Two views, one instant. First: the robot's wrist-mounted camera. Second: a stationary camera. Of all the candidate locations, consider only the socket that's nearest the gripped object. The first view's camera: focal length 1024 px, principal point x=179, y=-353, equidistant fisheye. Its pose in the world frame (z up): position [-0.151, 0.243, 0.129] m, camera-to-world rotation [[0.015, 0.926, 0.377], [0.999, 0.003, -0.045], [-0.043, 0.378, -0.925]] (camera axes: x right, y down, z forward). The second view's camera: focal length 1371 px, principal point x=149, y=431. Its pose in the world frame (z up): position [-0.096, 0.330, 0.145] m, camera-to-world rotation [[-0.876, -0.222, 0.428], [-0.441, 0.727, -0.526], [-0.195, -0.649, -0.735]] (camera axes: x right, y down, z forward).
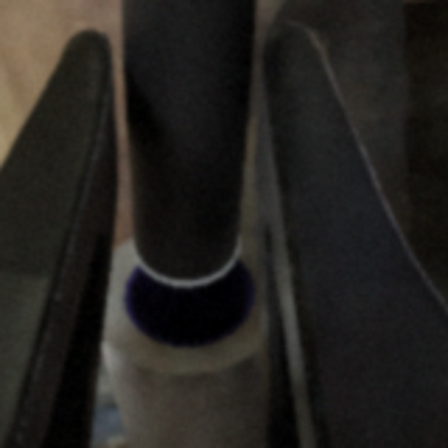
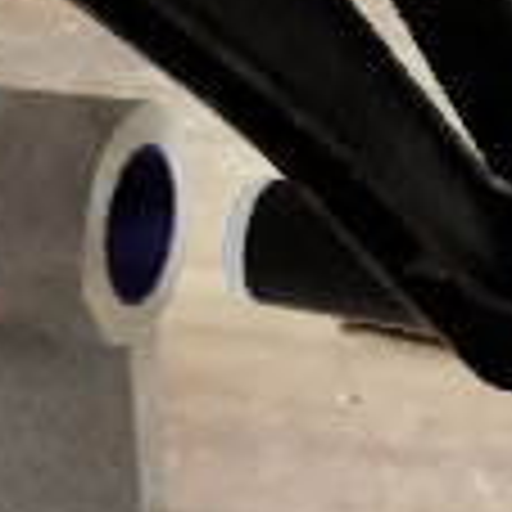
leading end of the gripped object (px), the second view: x=240, y=237
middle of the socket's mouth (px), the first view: x=189, y=294
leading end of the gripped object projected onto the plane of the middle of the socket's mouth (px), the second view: x=140, y=223
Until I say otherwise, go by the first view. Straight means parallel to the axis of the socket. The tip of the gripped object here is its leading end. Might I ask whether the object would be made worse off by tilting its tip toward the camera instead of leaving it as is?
No
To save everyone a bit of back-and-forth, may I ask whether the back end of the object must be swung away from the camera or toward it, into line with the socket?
Away
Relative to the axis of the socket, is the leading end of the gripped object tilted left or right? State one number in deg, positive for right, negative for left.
-4
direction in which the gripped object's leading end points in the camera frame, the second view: [-0.86, -0.20, 0.47]
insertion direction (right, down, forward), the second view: [-0.90, -0.18, 0.40]
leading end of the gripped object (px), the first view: x=186, y=252
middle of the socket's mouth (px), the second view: x=142, y=225
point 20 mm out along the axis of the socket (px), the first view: x=179, y=209
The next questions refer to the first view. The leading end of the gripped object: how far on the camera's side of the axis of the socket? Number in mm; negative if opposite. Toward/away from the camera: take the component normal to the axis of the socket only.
1
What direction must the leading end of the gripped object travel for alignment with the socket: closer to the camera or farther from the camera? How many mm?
farther, 1 mm
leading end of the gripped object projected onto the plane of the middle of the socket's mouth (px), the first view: x=191, y=297
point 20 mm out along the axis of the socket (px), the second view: x=322, y=250
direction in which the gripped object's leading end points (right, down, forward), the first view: [0.00, 0.91, 0.42]
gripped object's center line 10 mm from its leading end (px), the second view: x=330, y=250
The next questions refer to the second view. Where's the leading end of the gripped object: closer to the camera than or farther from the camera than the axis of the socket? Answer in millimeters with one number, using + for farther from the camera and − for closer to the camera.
-1
